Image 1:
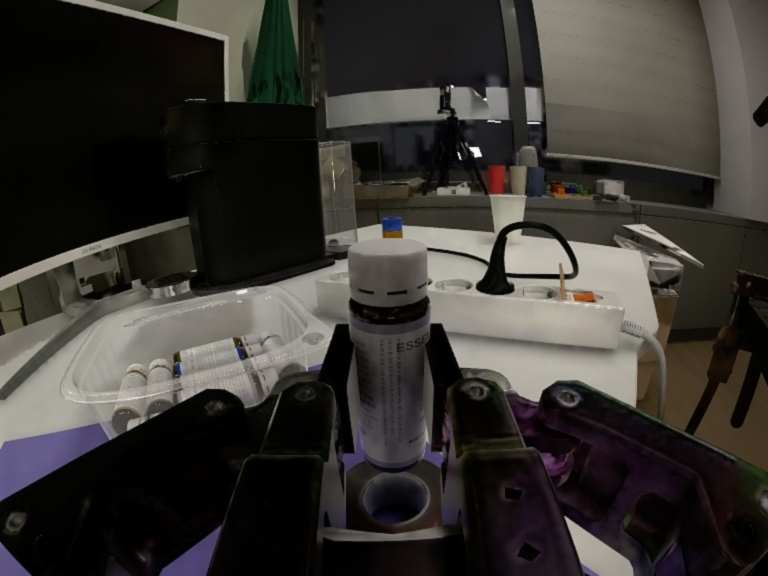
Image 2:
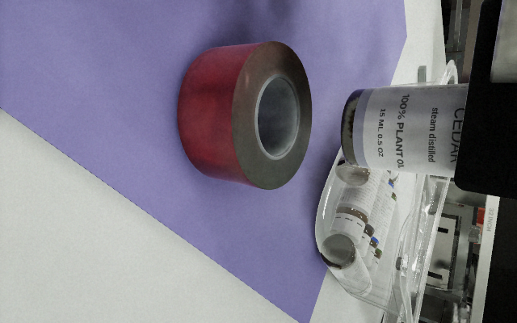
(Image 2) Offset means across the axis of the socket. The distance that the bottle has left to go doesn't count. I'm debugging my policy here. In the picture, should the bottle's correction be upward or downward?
Upward
